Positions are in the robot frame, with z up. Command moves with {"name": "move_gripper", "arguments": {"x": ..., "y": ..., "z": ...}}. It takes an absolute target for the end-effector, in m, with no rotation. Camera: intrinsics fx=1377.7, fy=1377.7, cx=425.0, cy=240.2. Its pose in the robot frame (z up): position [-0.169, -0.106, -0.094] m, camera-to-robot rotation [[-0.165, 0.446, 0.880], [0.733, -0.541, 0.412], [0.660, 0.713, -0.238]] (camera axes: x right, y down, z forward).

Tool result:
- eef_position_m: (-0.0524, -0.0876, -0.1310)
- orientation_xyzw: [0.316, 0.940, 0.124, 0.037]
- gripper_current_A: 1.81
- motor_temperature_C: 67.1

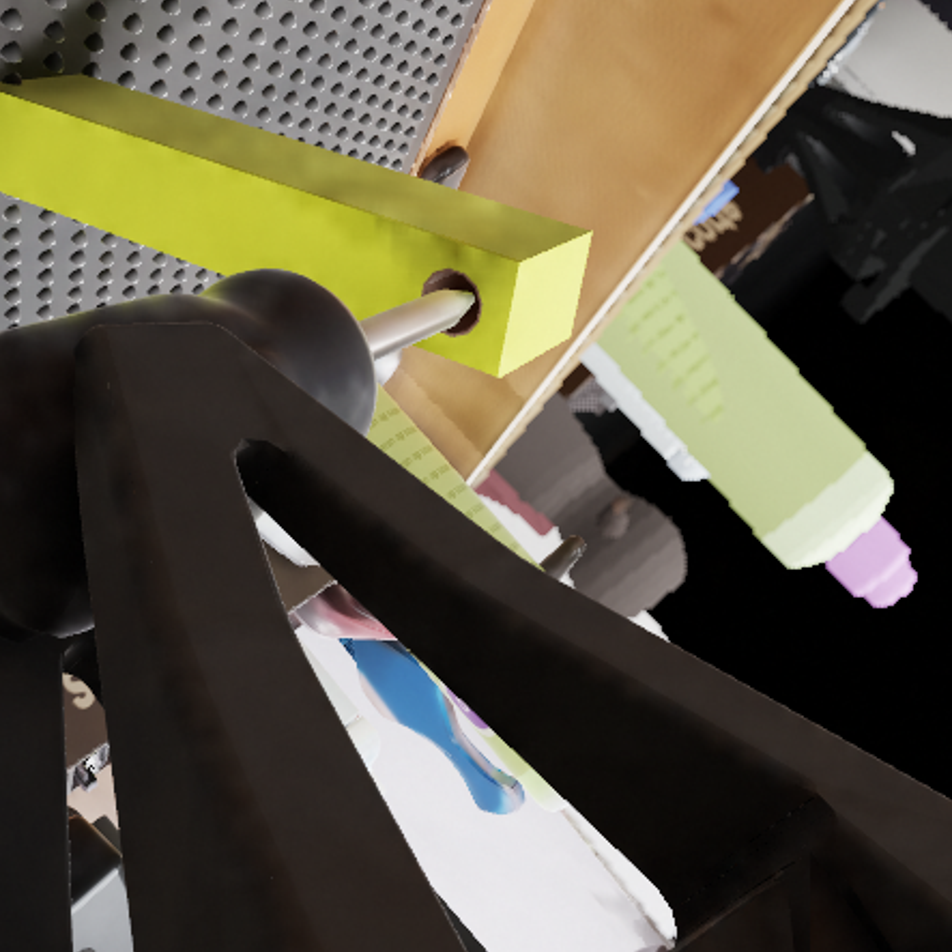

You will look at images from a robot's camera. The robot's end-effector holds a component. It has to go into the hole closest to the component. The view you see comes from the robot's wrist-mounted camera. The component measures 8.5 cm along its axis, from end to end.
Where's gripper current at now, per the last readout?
1.81 A

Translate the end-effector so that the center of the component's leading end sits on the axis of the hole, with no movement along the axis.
{"name": "move_gripper", "arguments": {"x": -0.0495, "y": -0.0897, "z": -0.1329}}
